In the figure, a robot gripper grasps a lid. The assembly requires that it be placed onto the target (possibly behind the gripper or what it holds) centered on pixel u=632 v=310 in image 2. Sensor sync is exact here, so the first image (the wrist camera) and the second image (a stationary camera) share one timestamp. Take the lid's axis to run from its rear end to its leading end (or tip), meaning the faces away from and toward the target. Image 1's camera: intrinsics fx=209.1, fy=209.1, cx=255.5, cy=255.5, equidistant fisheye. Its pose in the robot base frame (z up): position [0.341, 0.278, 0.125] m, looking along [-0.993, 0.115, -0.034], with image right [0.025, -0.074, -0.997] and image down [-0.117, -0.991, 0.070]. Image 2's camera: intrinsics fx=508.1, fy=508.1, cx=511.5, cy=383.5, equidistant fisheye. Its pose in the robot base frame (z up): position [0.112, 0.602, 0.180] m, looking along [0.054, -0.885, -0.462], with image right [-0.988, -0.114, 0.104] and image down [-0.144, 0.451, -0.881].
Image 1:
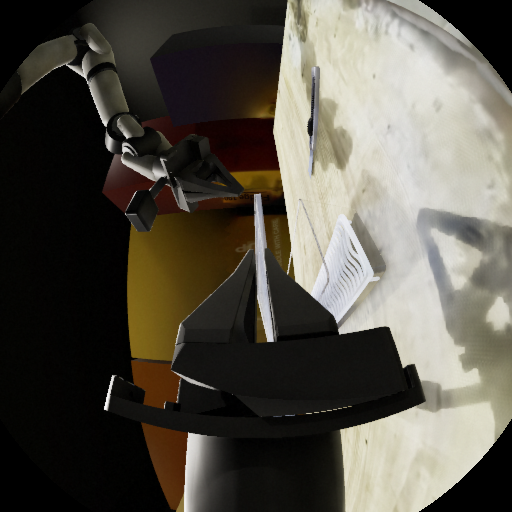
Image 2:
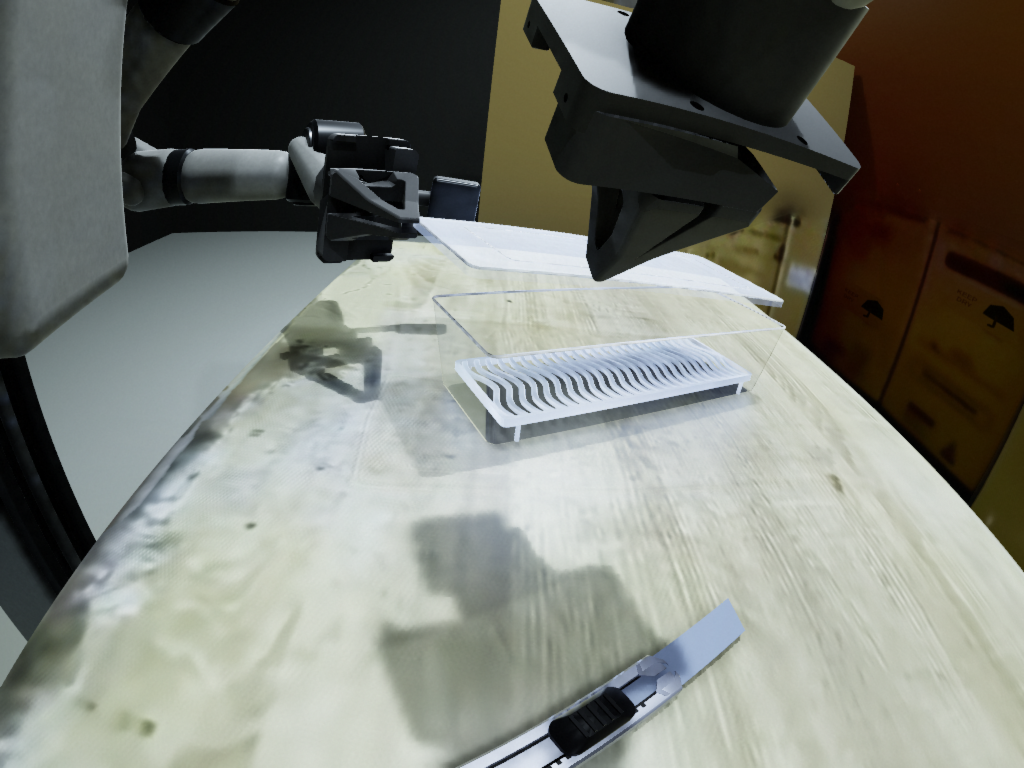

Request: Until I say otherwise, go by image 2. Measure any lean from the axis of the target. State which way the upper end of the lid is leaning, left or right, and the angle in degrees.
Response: Right, 6 degrees
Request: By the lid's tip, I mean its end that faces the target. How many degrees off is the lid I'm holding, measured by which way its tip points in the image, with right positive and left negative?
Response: -6°
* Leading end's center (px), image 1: (272, 308)
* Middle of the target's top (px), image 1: (293, 302)
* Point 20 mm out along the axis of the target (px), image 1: (279, 303)
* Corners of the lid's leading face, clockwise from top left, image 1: (260, 191), (273, 312), (276, 366), (266, 292)
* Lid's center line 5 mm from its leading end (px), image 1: (268, 308)
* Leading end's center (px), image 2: (622, 265)
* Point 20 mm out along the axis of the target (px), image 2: (637, 284)
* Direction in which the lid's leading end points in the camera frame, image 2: [-0.21, 0.86, 0.46]
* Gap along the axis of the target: 32 mm
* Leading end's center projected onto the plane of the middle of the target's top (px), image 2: (615, 305)
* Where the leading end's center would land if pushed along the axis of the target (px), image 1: (295, 305)
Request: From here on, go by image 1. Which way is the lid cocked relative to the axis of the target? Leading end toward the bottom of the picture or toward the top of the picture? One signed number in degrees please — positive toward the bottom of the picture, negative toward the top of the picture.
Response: 1
